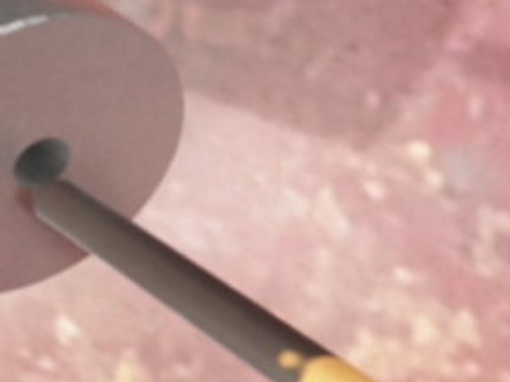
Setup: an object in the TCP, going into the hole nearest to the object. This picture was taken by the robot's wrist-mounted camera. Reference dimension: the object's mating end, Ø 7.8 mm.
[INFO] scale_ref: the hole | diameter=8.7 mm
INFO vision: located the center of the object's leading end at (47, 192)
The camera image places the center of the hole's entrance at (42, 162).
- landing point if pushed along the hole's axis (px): (26, 178)
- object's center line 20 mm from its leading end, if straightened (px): (160, 269)
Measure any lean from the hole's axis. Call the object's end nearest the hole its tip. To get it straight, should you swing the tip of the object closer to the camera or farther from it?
closer
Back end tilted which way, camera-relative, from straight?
Toward the camera.
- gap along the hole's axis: 3.8 mm
